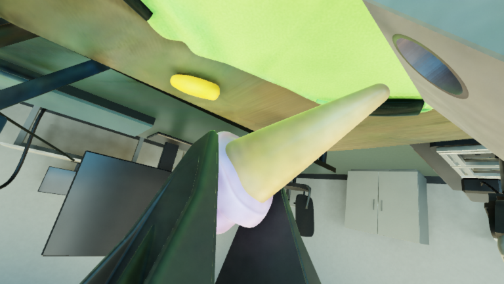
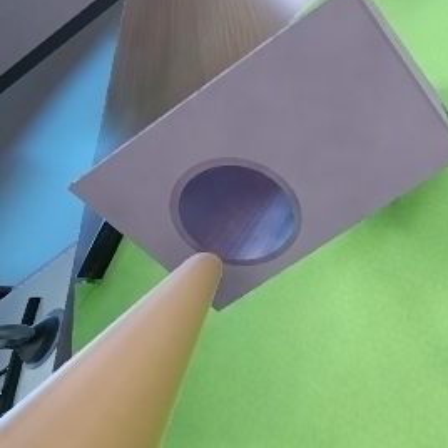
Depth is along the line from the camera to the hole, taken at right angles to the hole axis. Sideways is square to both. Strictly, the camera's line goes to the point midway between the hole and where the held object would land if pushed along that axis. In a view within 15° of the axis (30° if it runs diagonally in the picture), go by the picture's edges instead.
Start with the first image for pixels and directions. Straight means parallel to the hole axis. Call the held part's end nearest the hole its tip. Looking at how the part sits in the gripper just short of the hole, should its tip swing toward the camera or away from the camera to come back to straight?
Its tip should swing 5° toward the camera.
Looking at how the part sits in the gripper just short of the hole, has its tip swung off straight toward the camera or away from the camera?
Its tip has swung 5° away from the camera.
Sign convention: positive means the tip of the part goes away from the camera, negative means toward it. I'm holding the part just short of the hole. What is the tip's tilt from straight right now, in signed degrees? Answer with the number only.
5
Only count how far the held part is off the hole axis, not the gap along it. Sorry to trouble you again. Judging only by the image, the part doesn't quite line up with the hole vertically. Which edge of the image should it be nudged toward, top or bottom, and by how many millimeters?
Bottom, 2.2 mm
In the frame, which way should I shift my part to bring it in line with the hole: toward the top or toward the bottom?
bottom
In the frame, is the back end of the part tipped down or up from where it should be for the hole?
up
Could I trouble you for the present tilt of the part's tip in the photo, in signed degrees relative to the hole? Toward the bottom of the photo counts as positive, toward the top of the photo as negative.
+10°
